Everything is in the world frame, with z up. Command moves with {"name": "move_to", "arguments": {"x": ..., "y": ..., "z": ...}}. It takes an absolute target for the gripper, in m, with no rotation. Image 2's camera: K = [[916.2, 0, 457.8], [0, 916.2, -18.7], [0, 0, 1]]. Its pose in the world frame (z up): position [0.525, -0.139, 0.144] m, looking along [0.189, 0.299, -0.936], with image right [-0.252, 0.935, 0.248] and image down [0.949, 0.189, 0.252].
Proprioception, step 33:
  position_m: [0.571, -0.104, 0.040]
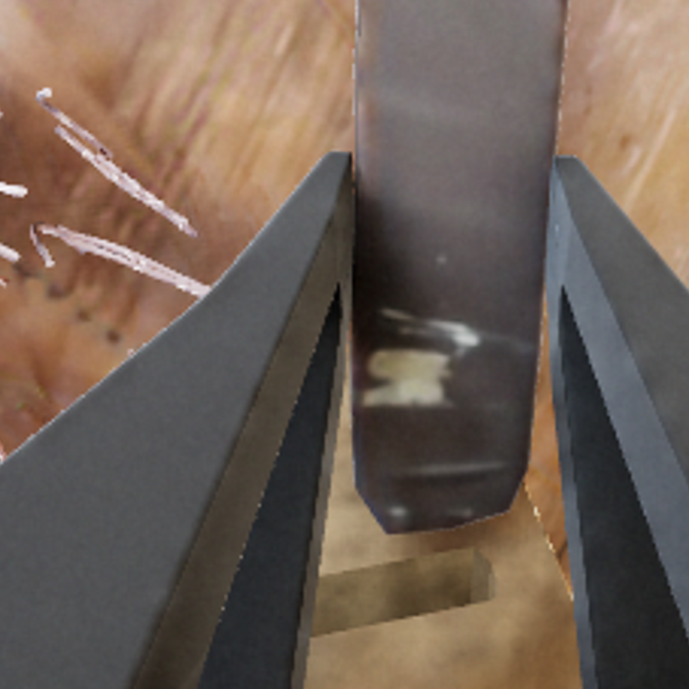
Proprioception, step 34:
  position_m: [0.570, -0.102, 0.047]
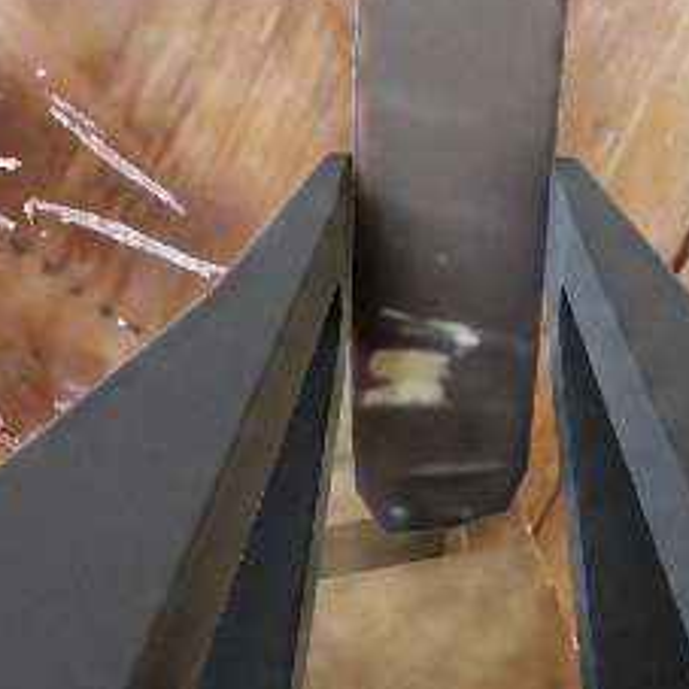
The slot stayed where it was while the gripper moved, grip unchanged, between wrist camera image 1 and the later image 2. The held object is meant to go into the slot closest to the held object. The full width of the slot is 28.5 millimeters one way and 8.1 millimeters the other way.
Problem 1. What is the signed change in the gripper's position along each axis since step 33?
[-0.001, 0.002, 0.007]

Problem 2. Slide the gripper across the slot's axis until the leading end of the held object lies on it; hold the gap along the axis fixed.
{"name": "move_to", "arguments": {"x": 0.572, "y": -0.112, "z": 0.045}}

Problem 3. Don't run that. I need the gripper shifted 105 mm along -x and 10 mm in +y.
{"name": "move_to", "arguments": {"x": 0.465, "y": -0.092, "z": 0.047}}
